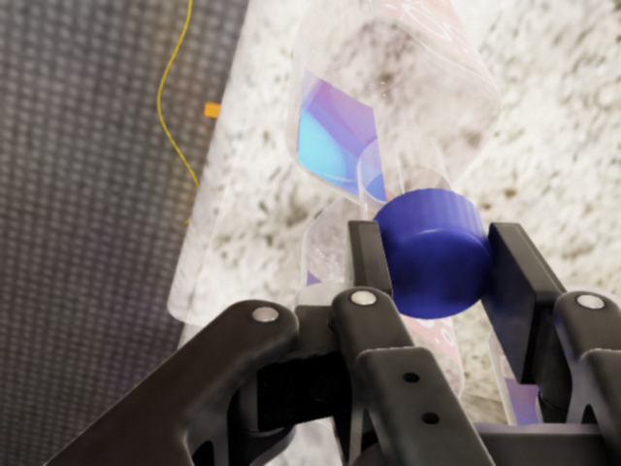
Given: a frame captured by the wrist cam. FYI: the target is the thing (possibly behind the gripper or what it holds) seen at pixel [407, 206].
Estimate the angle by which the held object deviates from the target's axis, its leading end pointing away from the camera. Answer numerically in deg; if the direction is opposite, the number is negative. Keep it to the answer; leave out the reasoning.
-2

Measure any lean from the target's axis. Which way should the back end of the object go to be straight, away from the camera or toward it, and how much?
Toward the camera, 2 degrees.

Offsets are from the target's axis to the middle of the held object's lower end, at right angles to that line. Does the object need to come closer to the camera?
Yes.

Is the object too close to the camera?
No.

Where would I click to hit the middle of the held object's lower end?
(425, 237)

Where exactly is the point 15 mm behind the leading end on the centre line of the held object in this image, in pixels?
(433, 273)

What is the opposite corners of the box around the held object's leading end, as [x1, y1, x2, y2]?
[367, 188, 484, 281]

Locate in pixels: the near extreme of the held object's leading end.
(416, 189)

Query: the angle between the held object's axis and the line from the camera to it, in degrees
37 deg

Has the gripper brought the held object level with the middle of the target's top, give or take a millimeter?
no

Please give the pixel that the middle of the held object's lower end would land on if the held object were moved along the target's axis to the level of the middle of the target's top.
(421, 216)
